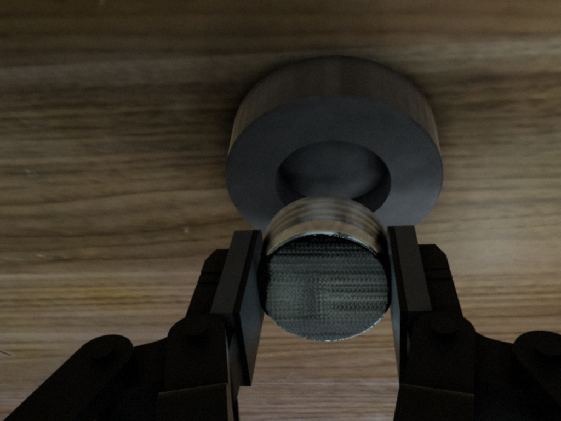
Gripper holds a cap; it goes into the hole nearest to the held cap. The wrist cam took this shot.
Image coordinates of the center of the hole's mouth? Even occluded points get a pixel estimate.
(332, 185)

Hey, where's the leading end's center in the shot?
(325, 249)

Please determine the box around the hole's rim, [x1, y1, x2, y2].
[275, 140, 391, 224]

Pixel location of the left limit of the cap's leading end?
(263, 248)

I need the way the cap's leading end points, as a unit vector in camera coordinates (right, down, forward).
[0.09, -0.50, 0.86]

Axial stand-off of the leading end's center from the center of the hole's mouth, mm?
31.2 mm

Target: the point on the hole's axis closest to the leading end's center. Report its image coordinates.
(331, 261)

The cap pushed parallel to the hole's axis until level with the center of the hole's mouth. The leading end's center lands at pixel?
(327, 173)

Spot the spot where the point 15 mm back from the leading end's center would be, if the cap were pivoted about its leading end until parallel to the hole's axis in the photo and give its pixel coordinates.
(324, 293)

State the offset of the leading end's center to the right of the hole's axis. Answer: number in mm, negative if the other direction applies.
-1.8

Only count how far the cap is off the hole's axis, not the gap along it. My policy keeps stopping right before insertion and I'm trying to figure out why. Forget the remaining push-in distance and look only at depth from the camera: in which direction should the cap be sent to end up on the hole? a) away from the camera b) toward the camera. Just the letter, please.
a

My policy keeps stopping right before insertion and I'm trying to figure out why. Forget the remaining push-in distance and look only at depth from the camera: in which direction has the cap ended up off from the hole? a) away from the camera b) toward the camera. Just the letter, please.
b

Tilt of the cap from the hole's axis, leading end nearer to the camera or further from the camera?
Further

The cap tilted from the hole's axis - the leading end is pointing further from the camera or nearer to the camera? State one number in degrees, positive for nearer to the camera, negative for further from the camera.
-16
